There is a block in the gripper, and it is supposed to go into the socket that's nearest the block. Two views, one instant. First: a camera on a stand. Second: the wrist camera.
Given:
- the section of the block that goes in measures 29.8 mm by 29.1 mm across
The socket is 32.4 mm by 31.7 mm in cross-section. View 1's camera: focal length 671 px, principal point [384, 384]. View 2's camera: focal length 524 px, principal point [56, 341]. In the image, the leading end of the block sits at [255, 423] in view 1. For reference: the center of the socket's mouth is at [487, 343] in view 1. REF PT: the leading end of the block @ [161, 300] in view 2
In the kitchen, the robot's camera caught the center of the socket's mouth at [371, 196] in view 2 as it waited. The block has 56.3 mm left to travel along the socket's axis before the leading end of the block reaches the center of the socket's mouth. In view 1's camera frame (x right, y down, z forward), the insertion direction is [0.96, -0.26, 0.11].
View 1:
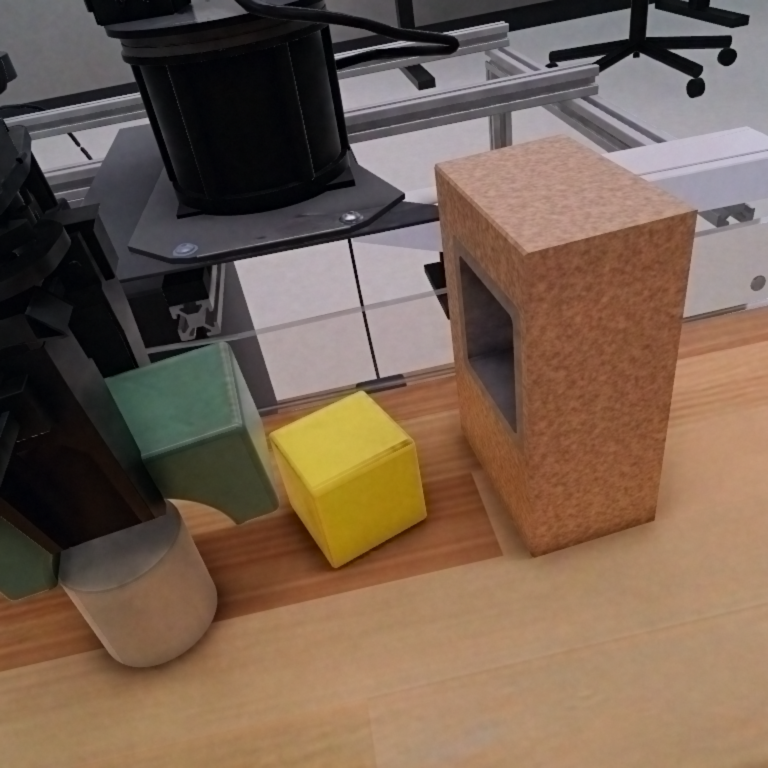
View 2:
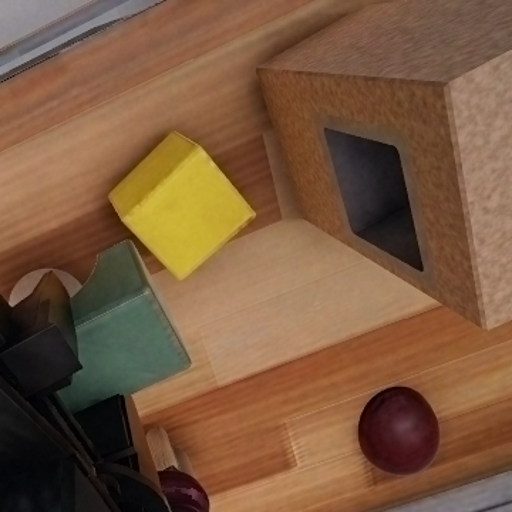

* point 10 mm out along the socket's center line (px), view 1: [446, 353]
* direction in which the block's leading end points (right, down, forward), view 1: [0.95, -0.31, 0.10]
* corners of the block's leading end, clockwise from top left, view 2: [129, 235], [169, 311], [195, 368], [150, 286]
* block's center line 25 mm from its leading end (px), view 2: [81, 339]
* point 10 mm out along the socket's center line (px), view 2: [331, 216]
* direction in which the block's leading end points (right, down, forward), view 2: [0.87, -0.43, -0.25]
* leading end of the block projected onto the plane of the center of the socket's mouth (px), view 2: [364, 198]
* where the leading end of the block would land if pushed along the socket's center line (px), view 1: [490, 359]
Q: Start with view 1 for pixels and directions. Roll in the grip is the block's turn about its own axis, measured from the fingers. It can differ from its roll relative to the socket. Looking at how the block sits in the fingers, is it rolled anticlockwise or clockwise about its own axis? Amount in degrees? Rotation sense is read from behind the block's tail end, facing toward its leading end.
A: clockwise, 8°
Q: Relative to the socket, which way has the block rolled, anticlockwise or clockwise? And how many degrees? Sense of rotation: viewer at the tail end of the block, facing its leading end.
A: clockwise, 6°
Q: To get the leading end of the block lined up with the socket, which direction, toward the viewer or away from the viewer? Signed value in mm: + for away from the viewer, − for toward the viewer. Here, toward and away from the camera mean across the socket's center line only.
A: -0.9
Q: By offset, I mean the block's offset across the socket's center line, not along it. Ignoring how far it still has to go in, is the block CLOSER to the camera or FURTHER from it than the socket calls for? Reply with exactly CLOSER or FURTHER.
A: FURTHER
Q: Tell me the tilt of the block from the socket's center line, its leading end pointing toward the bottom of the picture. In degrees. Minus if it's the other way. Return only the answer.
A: -3
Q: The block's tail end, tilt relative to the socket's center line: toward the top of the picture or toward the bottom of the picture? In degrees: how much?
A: down, 3°
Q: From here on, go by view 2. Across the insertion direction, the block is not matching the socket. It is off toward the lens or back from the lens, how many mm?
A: Back from the lens, 4.0 mm.
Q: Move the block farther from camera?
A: No
